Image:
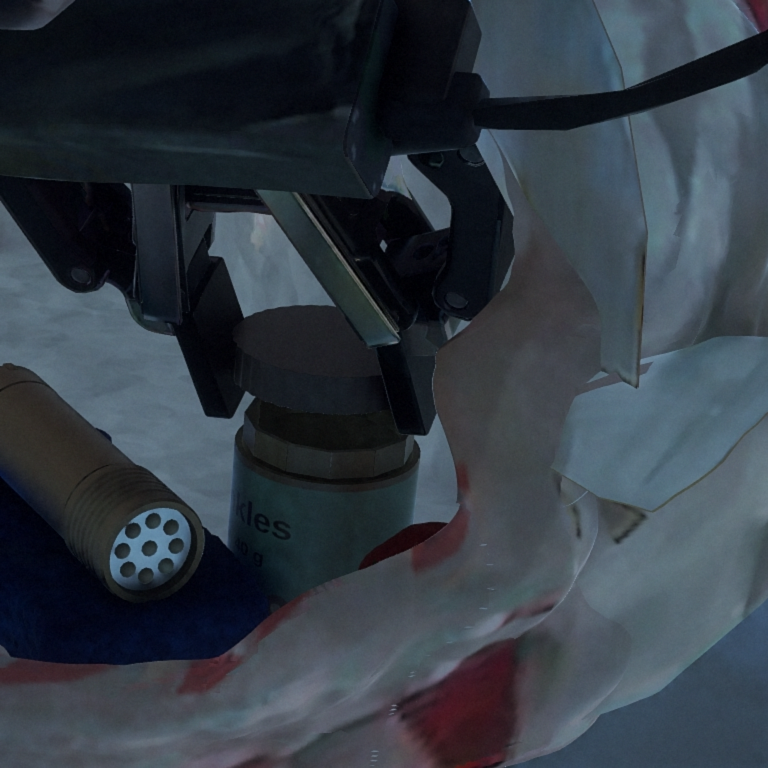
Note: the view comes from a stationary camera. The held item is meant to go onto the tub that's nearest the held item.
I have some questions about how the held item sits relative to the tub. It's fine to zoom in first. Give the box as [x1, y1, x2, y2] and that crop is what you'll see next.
[190, 240, 520, 570]
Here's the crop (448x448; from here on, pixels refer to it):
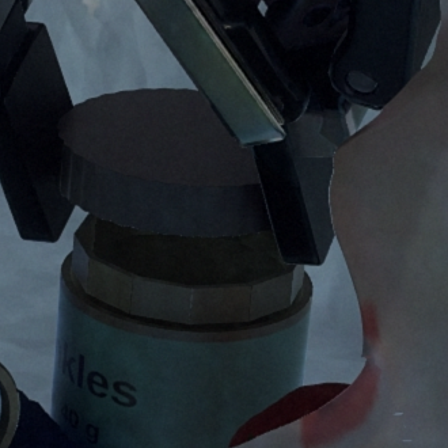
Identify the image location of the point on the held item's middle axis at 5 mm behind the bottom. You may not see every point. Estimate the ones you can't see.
[187, 159]
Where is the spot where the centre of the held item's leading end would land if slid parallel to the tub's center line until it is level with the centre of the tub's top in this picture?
[181, 227]
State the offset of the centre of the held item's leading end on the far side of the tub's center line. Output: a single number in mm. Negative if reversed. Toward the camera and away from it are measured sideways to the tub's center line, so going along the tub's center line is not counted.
5.8
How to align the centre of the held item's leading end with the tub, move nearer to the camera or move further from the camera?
Nearer
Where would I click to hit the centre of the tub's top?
[190, 240]
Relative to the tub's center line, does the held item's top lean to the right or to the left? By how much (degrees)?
Left, 0.2°
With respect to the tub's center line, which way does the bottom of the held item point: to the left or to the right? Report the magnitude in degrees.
Right, 0.2°
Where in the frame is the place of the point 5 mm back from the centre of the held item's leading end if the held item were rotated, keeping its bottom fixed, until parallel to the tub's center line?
[187, 160]
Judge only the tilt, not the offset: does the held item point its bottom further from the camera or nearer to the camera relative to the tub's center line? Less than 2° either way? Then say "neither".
neither
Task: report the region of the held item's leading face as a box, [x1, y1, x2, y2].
[53, 135, 315, 237]
